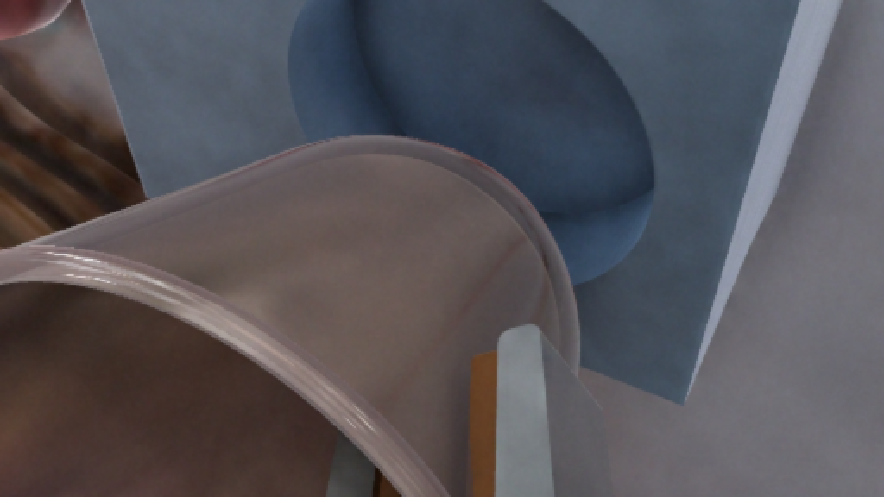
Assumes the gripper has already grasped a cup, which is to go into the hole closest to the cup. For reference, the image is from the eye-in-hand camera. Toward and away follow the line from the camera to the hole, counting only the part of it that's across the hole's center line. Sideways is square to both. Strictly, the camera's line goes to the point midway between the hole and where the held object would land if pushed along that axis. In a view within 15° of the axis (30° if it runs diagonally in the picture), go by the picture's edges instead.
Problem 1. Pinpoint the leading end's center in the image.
(438, 263)
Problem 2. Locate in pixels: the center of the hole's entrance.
(459, 142)
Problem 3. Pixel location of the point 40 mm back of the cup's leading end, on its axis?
(293, 434)
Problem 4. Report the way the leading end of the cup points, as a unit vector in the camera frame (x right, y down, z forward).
[0.41, -0.48, 0.77]
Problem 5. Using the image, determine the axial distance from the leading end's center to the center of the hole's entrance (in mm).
7 mm
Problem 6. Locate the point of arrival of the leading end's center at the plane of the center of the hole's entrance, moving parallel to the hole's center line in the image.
(460, 231)
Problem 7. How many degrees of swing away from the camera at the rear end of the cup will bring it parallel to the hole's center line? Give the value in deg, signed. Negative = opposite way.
14
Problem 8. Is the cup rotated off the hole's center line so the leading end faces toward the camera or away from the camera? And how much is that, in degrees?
Away, 14 deg
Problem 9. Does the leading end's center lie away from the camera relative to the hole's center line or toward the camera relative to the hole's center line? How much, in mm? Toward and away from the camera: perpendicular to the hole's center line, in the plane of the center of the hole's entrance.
Away, 16 mm
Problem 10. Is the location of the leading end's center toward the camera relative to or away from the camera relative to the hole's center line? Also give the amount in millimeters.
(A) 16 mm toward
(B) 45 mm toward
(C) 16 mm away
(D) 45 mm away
C
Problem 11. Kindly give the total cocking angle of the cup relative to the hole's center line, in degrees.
14 deg
